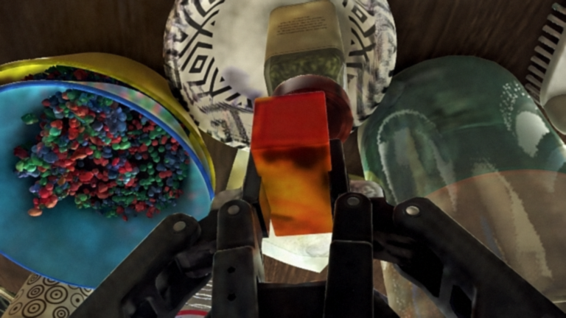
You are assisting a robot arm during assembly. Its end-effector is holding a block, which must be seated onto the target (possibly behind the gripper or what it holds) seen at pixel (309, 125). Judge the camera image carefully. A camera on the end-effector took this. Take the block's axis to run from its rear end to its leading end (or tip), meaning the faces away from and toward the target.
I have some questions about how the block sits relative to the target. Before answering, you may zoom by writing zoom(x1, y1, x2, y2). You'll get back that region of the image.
zoom(170, 0, 380, 210)
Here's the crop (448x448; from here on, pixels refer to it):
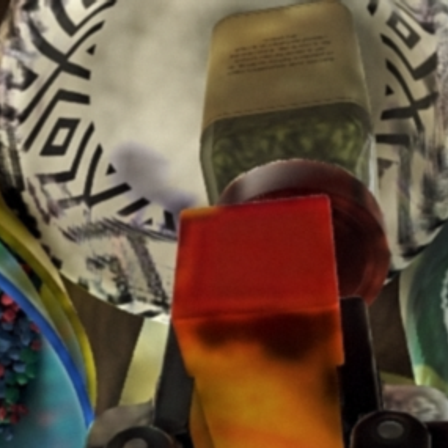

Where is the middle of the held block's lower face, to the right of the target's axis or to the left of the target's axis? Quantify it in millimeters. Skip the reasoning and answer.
5.8 mm left

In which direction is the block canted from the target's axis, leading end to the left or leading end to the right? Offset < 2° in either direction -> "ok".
ok

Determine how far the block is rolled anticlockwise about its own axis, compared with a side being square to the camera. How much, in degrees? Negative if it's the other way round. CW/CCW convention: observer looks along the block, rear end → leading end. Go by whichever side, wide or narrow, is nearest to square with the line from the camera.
+6

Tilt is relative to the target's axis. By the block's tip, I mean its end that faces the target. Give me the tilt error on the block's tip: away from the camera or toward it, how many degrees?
Toward the camera, 5°

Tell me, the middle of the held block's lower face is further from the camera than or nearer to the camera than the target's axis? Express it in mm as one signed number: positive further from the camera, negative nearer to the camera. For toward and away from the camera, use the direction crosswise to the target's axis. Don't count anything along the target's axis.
-6.8

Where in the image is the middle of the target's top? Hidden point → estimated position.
[296, 267]

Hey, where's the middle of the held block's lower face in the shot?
[271, 309]

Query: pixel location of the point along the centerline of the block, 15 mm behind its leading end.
[272, 362]

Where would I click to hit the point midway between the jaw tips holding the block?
[271, 336]

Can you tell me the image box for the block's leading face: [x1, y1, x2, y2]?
[179, 191, 346, 402]

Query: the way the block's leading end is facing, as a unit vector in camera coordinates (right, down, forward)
[0.01, -0.73, 0.68]

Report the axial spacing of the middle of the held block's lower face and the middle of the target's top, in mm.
23.4

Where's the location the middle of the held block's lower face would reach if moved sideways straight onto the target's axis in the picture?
[299, 332]

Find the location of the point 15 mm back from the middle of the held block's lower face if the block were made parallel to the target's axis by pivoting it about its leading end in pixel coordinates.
[271, 357]

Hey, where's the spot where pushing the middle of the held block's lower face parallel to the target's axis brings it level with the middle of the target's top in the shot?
[271, 244]
